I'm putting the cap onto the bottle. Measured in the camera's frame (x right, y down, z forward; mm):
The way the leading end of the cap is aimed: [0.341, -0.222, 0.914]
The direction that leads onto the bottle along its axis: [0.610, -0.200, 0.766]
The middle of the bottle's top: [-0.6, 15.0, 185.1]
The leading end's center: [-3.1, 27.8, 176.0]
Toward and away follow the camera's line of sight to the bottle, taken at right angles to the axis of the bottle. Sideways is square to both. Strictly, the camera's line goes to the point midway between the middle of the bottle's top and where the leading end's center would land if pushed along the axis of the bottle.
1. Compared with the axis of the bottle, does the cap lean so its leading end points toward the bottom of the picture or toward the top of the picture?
up
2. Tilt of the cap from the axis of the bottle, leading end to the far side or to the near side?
far side
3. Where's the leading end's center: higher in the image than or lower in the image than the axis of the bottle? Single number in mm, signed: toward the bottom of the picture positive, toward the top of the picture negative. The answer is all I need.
11.4
